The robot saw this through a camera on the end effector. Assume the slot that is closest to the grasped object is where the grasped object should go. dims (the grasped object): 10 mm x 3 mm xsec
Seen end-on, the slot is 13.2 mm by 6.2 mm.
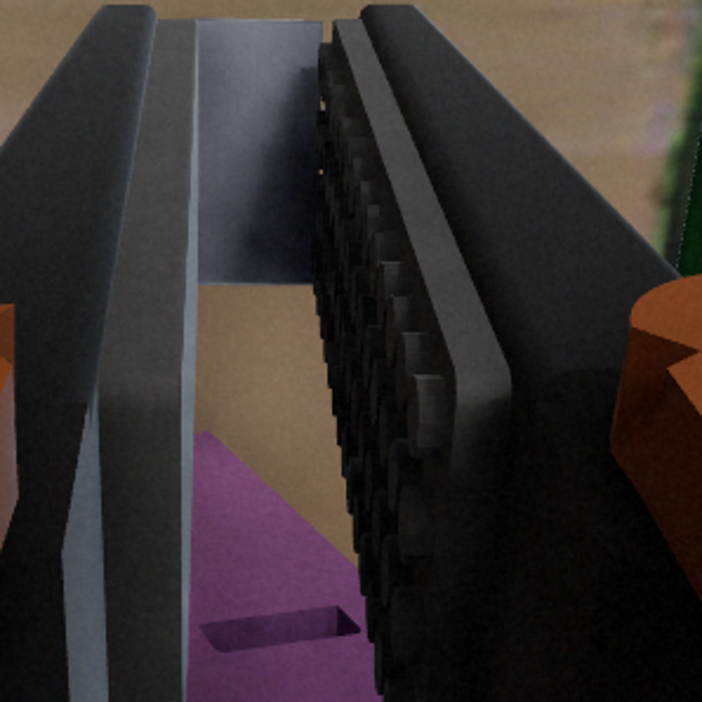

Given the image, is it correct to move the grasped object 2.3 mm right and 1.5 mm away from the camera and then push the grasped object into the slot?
Not yet. Swing the grasped object's tail end 10 degrees toward the camera, pivoting on its leading end. Twist it 10 degrees counterclockwise, as seen from its tail end. Then make that move, and push it straight in.
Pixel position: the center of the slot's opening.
(280, 628)
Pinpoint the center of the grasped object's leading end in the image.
(252, 285)
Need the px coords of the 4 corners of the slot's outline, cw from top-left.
(197, 624), (337, 605), (364, 632), (218, 653)
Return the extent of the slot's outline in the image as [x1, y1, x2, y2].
[197, 605, 364, 653]
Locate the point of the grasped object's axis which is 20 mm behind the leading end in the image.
(255, 21)
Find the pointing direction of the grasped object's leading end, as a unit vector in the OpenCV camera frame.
[0.00, 0.99, 0.16]
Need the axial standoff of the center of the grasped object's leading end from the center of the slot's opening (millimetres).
30.3 mm
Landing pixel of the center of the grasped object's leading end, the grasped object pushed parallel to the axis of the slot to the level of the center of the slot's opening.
(253, 635)
